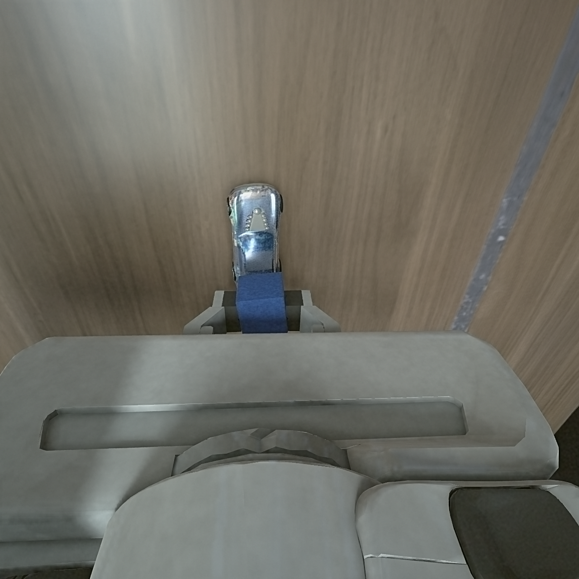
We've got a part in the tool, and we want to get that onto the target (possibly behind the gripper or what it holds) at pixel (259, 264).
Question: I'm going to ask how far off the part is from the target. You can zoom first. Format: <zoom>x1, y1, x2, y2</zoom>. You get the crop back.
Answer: <zoom>190, 220, 310, 340</zoom>
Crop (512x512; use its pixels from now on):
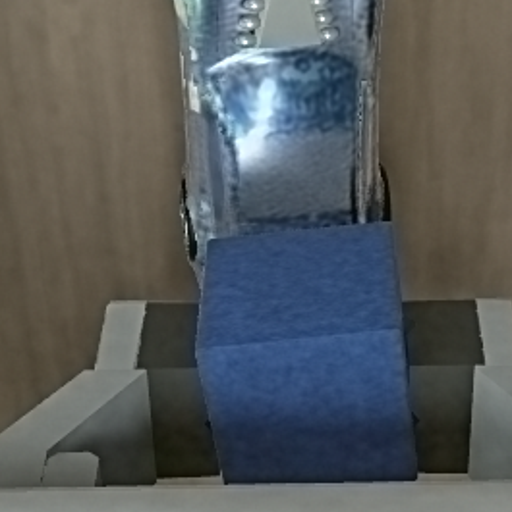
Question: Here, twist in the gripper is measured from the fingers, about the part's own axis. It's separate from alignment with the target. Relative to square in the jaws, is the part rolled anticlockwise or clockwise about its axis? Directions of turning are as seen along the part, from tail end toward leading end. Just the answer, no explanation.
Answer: Anticlockwise
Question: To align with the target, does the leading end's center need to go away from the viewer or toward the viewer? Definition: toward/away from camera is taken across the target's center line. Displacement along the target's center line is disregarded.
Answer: Toward
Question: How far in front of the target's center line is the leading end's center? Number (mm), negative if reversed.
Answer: -2
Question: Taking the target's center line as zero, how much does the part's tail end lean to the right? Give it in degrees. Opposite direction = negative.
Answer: -9
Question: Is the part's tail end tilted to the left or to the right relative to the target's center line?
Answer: Left
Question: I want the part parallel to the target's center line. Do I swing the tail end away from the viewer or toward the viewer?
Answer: Away
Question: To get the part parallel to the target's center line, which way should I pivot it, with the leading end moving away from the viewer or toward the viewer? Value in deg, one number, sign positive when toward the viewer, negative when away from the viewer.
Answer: 3
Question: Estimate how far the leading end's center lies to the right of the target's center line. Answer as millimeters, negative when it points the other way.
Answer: -2
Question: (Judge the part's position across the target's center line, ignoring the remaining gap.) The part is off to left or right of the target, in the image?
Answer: Left
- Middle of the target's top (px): (295, 188)
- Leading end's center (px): (311, 303)
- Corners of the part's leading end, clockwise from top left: (205, 237), (392, 218), (409, 364), (234, 382)
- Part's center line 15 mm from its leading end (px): (310, 370)
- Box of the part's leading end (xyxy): [205, 218, 409, 382]
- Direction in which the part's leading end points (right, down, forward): [-0.06, -0.58, 0.81]
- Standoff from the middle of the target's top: 26 mm
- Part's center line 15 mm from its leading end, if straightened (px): (329, 371)
